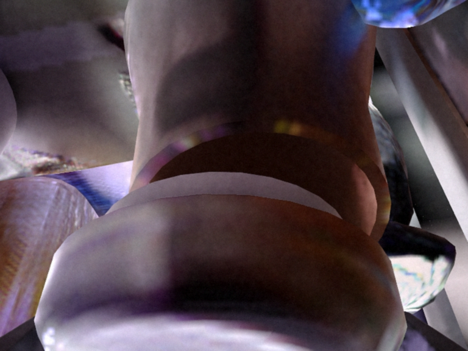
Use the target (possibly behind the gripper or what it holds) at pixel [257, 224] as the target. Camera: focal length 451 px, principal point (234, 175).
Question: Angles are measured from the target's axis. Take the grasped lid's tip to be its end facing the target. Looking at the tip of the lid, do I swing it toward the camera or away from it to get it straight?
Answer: Away
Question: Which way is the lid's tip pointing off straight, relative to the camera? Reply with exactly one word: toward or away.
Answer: toward
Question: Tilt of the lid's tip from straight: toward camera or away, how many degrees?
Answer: Toward, 5°
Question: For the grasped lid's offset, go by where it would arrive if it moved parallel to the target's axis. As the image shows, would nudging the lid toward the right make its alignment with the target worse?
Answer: No
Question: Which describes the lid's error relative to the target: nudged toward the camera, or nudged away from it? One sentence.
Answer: It's nudged toward the camera.
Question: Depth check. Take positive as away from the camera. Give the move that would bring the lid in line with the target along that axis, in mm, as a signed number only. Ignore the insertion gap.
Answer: +9.2
